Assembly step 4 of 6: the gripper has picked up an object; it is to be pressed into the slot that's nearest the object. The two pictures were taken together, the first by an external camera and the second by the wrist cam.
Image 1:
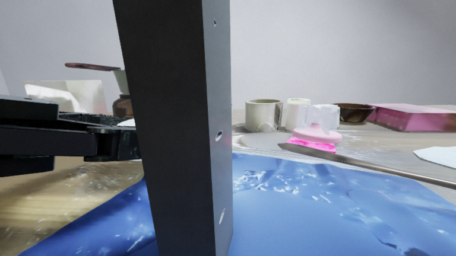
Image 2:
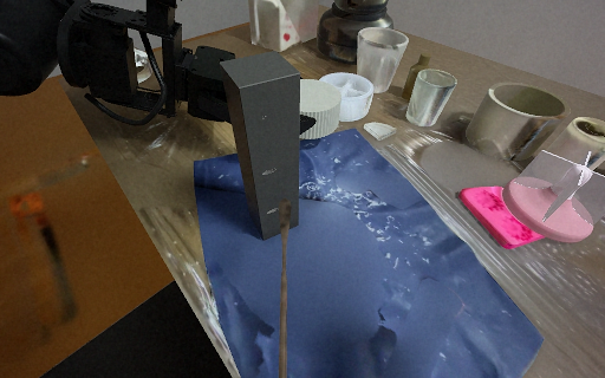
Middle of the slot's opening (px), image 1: (219, 135)
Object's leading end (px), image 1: (278, 144)
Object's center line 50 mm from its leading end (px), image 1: (432, 180)
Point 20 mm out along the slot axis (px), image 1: (257, 138)
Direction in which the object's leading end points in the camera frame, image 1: [-0.75, -0.16, 0.64]
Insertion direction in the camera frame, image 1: [-0.97, -0.06, 0.25]
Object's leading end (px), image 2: (285, 198)
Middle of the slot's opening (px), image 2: (269, 171)
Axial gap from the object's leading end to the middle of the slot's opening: 30.2 mm
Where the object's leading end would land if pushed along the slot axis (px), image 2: (269, 173)
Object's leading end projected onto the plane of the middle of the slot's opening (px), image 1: (219, 139)
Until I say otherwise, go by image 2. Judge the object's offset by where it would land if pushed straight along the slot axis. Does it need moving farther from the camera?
No.
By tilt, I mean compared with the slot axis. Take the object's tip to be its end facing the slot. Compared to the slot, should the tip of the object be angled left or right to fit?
Left.
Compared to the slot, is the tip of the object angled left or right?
Right.
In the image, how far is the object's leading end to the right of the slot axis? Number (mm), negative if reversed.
-1.0
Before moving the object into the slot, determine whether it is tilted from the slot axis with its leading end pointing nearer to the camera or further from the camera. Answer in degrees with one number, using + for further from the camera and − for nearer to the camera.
10
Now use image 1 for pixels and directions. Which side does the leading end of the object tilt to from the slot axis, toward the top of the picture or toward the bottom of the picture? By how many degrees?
Up, 8°
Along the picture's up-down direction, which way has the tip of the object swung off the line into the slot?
Upward
